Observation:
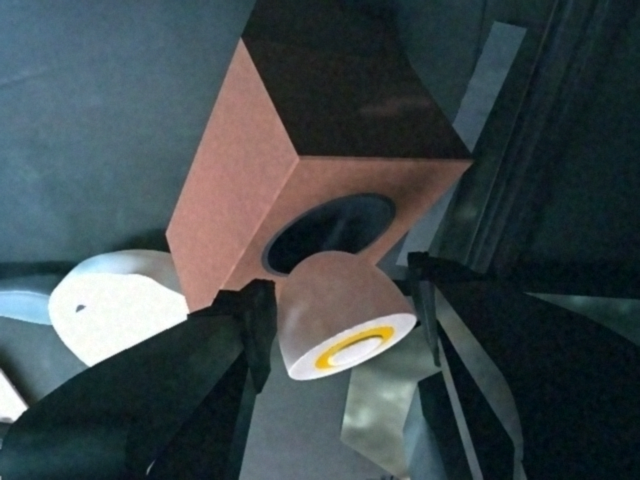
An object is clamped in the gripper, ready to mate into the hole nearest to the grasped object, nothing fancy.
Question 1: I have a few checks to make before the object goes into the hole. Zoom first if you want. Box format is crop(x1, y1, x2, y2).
crop(130, 100, 470, 440)
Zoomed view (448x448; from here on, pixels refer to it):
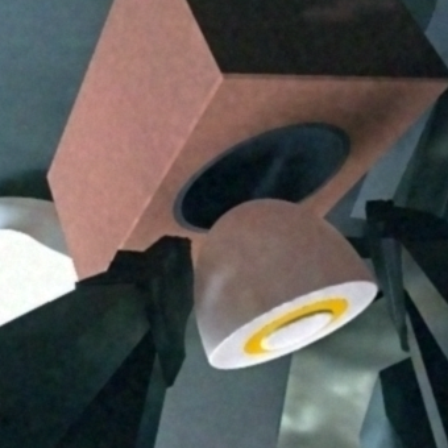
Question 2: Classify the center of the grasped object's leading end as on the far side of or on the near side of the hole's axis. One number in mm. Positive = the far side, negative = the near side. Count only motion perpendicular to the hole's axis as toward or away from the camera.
+0.7
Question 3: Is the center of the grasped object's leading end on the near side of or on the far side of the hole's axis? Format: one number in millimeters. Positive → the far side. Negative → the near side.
+0.7
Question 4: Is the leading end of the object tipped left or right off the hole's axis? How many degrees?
0°
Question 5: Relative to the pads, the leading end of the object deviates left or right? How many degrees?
Left, 20°
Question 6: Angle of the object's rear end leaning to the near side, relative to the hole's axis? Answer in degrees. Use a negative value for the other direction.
+2
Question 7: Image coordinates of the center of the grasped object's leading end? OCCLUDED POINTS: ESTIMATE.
x=241, y=210
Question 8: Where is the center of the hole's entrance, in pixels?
x=263, y=182
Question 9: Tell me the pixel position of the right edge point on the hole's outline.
x=343, y=146
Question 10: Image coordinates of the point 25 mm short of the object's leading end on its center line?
x=287, y=310
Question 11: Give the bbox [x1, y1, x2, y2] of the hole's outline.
[181, 128, 342, 229]
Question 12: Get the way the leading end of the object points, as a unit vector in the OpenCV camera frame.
[-0.38, -0.81, 0.45]
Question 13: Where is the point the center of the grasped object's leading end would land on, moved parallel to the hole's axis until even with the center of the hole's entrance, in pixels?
x=235, y=197
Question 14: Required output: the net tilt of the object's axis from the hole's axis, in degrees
2°
